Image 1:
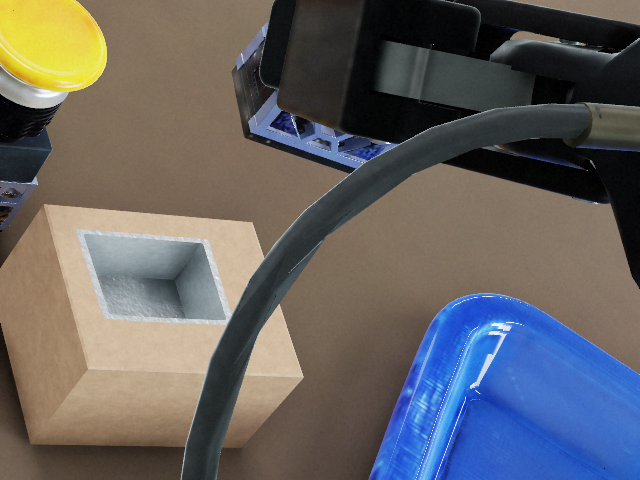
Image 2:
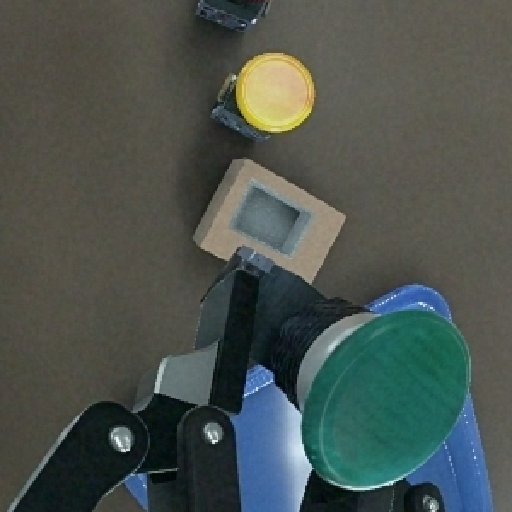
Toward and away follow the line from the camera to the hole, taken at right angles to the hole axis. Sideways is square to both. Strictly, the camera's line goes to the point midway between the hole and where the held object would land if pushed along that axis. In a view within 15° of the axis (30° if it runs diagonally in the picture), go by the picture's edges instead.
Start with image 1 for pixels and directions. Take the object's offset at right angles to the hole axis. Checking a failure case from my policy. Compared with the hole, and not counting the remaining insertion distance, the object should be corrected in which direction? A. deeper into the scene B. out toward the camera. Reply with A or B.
A

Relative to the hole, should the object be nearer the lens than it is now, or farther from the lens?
Farther

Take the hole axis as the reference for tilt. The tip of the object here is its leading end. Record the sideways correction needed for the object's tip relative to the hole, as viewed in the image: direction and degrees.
Right, 2°

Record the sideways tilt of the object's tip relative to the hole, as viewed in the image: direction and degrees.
Left, 2°

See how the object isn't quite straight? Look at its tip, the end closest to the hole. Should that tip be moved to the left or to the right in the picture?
Right

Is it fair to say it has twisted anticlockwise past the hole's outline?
No

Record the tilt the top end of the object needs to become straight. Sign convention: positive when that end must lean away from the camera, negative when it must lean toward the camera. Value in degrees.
-5°

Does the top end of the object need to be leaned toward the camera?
Yes

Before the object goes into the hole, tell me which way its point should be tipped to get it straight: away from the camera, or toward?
Away
